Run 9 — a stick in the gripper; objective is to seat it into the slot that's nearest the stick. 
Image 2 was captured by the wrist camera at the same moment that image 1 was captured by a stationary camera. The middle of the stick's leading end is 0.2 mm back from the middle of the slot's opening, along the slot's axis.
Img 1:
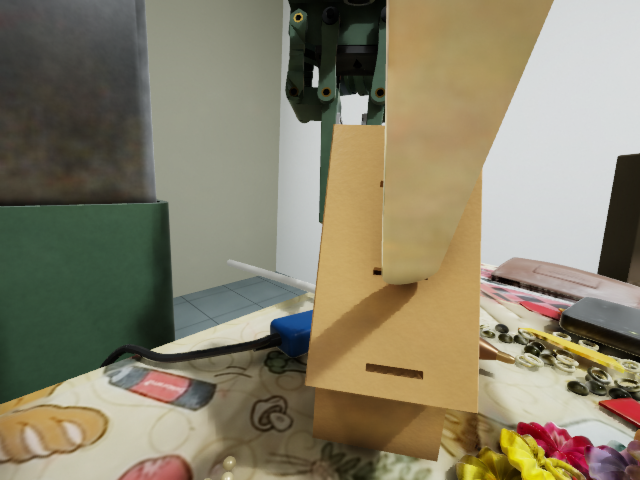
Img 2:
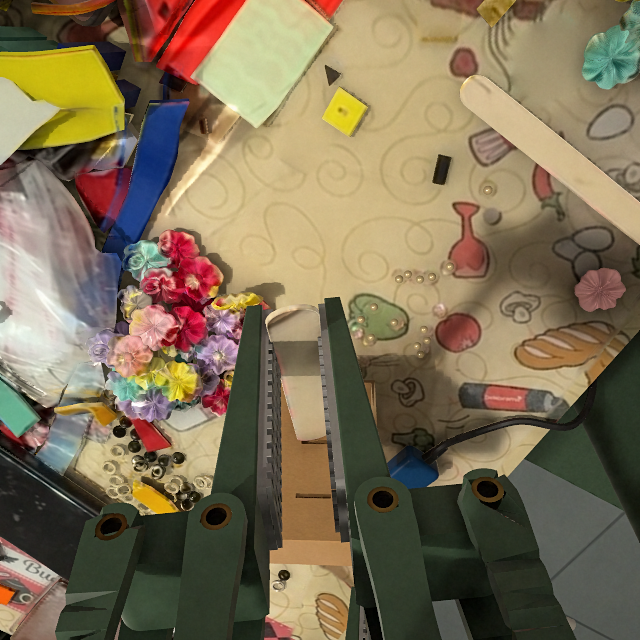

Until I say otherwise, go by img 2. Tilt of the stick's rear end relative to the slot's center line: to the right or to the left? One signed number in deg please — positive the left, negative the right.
0

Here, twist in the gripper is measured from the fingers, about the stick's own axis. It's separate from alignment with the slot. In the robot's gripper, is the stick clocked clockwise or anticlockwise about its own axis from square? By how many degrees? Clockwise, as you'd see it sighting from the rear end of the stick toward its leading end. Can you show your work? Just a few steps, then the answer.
Across its leading end, its midline runs from [303, 440] to [323, 435]
Square in the fingers, that would run from [303, 439] to [323, 437]
So it's rolled about 7° anticlockwise
=> anticlockwise, 7 degrees

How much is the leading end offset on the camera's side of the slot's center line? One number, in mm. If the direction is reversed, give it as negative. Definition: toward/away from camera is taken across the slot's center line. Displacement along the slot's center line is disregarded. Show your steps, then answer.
Leading end at [313, 438], slot at [317, 442]
Gap along the axis ≈ 0.2 mm
Pushed straight in, it lands at [313, 438]
Its miss has a component of 4.5 px further from the camera
Scale that way ≈ 1.87 px/mm
Offset = 4.5 / 1.87 = 2.4 mm
=> -2.4

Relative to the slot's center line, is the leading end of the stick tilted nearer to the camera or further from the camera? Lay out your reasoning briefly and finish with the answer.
If it were straight, the stick would be seen about 33° from end-on
It's seen about 14° from end-on
Its rear end leans 33 - 14 = 19° nearer to the camera, so its leading end points further from the camera
=> further

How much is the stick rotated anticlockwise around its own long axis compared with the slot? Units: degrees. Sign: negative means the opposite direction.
15

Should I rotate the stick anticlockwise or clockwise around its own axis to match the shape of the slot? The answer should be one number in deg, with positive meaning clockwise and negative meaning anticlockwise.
15

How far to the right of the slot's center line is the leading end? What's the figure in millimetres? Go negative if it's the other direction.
-1.6

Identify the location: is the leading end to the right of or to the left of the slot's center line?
left

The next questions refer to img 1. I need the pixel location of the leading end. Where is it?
[407, 281]

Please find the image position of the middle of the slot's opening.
[400, 273]

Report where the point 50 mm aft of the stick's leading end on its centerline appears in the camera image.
[436, 148]

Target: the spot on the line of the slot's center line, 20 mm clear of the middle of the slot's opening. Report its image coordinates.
[412, 267]

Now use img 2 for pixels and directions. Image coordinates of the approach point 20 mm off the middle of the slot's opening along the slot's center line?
[313, 417]

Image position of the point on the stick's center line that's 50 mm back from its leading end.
[308, 407]

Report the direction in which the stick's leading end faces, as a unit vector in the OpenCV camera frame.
[0.03, 0.42, 0.91]

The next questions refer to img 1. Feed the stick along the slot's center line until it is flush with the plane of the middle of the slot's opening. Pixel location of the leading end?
[407, 281]
